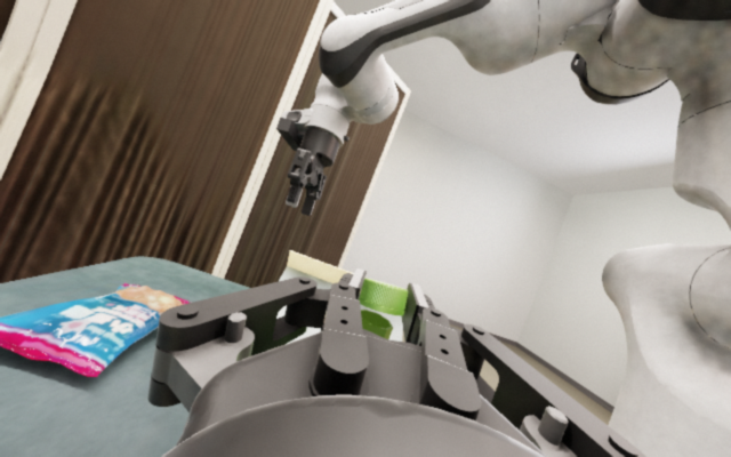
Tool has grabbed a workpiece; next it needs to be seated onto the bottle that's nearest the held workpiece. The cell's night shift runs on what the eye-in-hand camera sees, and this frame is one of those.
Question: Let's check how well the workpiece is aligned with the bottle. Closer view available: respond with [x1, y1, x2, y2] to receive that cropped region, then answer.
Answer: [300, 260, 420, 380]
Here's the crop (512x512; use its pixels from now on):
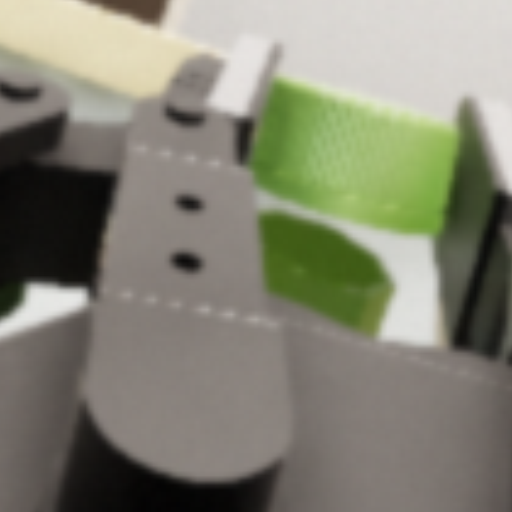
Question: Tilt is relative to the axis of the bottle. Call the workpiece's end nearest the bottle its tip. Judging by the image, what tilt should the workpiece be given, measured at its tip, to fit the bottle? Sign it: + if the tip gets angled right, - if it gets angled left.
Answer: -8°
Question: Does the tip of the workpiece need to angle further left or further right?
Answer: Further left
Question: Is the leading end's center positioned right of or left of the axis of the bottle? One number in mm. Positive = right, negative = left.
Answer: 1
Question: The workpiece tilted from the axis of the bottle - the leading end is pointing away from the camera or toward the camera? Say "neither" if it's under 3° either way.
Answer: toward
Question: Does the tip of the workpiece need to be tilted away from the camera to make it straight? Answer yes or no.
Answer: yes
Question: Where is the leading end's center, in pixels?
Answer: (341, 203)
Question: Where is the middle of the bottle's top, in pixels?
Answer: (318, 248)
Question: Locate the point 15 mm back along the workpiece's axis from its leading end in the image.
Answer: (365, 104)
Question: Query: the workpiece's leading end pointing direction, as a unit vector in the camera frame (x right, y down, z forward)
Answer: [-0.26, 0.95, -0.17]
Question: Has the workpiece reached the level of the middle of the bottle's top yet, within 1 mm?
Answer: no
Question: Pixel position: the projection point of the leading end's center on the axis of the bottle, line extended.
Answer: (336, 204)
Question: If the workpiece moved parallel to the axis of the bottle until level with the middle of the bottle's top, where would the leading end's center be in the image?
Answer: (324, 247)
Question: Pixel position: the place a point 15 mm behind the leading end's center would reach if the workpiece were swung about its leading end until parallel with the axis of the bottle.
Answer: (378, 110)
